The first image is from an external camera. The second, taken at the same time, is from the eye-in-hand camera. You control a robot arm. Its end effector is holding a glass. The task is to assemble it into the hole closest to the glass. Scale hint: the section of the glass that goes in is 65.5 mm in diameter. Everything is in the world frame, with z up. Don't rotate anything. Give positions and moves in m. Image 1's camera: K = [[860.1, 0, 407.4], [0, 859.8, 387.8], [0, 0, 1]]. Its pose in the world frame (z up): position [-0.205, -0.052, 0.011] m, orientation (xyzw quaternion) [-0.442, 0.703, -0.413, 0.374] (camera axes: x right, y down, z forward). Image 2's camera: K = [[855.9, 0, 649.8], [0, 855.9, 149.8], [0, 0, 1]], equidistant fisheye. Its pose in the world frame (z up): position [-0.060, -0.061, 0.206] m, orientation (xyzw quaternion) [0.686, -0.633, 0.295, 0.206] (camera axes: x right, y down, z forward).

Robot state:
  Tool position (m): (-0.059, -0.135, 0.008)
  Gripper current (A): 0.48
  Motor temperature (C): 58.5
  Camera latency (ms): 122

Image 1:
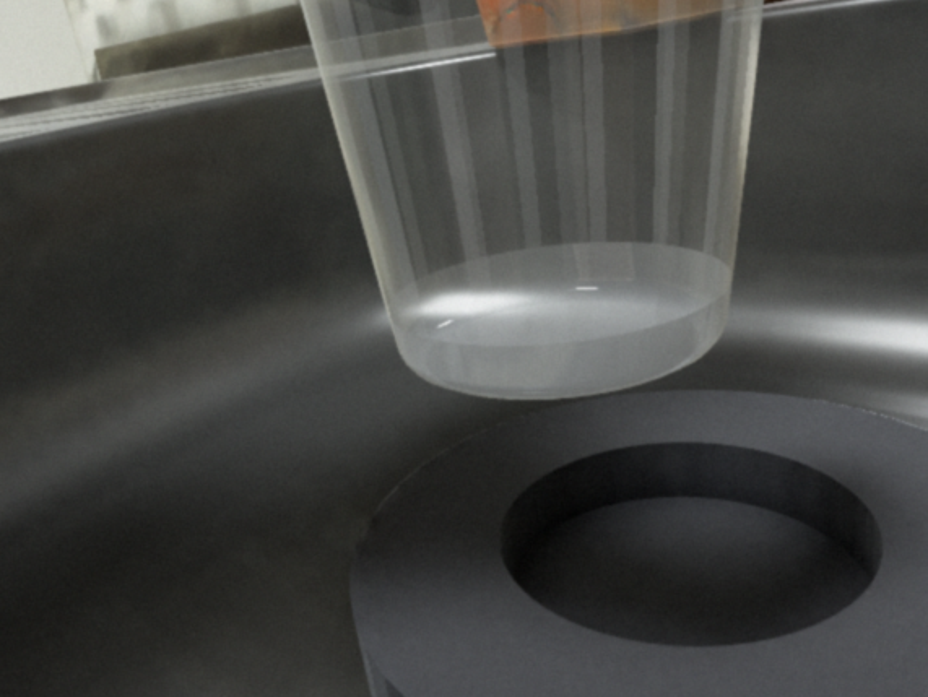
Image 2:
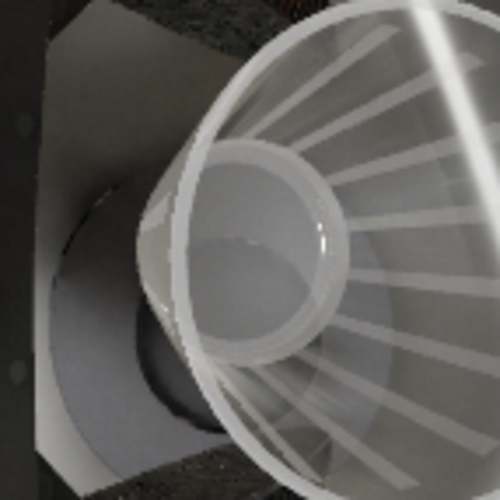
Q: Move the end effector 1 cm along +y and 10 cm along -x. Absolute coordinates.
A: (-0.159, -0.125, 0.008)
